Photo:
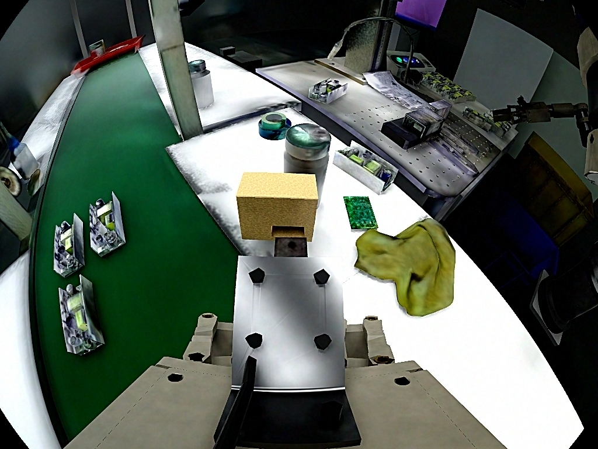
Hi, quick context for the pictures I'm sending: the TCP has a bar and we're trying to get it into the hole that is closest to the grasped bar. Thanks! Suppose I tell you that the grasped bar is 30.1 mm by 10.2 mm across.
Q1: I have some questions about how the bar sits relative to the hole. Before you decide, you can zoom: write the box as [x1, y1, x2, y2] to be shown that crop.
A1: [250, 170, 350, 270]
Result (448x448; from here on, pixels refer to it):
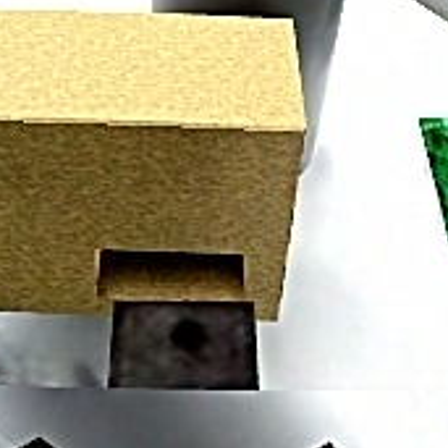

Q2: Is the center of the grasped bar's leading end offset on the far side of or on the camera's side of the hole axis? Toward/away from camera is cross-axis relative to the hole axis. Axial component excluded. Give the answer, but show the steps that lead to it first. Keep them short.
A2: Leading end at (184, 317), hole at (171, 276)
Gap along the axis ≈ 20.7 mm
Pushed straight in, it lands at (185, 251)
Its miss has a component of 25.3 px towards the camera
Scale that way ≈ 3.07 px/mm
Offset = 25.3 / 3.07 = 8.2 mm
Answer: Camera's side

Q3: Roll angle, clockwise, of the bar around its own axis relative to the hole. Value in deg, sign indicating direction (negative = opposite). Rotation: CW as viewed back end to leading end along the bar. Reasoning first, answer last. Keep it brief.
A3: Across its leading end, its midline runs from (114, 316) to (253, 318)
Matched to the hole, that would run from (114, 315) to (253, 319)
So it's rolled about 2° counterclockwise
Answer: -2

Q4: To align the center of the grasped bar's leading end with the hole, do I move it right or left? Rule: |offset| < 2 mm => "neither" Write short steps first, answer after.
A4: Leading end at (184, 317), hole at (171, 276)
Gap along the axis ≈ 20.7 mm
Pushed straight in, it lands at (185, 251)
Its miss has a component of 12.9 px right
Scale that way ≈ 4.3 px/mm
Offset = 12.9 / 4.3 = 3.0 mm
Answer: Left

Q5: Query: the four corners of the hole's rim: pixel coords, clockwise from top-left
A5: (95, 249), (250, 254), (244, 302), (96, 296)

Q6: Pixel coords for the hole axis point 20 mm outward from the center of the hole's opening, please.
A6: (170, 340)

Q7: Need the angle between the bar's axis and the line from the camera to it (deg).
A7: 47

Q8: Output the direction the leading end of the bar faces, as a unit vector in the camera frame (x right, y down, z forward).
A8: [-0.02, -0.68, 0.73]

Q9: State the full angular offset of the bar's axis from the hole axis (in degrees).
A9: 0
